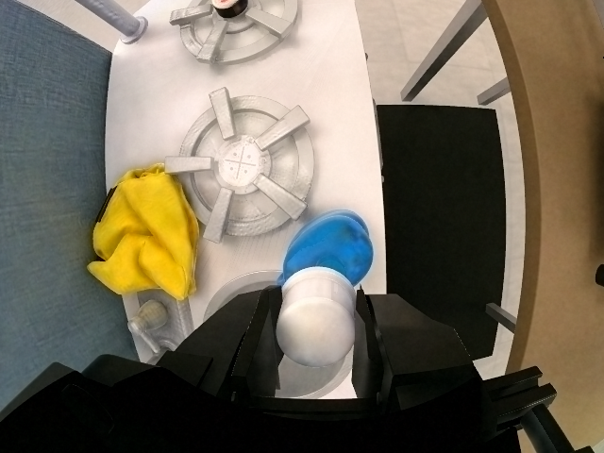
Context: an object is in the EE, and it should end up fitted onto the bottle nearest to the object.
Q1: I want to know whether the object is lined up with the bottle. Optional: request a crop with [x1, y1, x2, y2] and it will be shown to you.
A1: [240, 210, 400, 370]
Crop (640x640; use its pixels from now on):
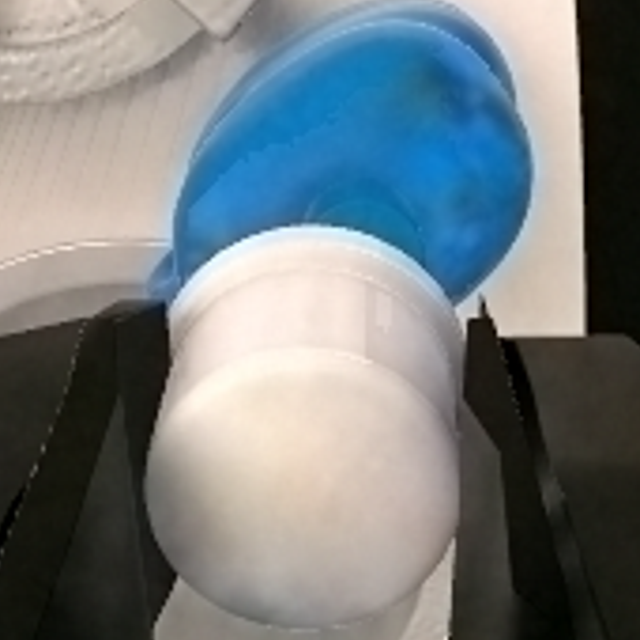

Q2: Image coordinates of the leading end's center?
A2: [311, 375]

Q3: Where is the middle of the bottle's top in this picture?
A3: [361, 260]

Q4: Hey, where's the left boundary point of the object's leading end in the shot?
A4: [156, 375]

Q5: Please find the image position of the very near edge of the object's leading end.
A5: [309, 223]

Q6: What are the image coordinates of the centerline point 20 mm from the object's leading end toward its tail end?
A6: [304, 479]

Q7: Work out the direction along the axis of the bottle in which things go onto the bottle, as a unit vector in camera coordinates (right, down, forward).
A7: [0.08, -0.10, 0.99]

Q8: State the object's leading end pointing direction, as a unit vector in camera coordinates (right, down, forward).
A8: [0.08, -0.06, 0.99]

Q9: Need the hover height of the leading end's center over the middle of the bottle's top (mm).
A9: 45 mm

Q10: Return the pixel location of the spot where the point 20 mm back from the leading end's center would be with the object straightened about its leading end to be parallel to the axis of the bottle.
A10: [303, 489]

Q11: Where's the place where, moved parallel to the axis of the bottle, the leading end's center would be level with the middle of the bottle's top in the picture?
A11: [320, 236]

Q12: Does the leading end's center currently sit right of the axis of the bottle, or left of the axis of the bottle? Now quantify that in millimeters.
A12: Left, 5 mm

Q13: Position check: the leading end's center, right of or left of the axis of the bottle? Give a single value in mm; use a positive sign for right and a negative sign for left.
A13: -5

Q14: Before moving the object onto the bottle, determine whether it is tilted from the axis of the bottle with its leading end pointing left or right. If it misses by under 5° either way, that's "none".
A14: none

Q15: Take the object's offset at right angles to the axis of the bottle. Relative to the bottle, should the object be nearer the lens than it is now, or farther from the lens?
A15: Farther

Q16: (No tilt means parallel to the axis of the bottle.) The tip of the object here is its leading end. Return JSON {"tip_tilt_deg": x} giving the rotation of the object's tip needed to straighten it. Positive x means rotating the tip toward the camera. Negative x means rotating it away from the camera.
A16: {"tip_tilt_deg": 2}

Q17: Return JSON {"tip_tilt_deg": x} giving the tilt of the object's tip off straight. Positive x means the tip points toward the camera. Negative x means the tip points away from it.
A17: {"tip_tilt_deg": -2}
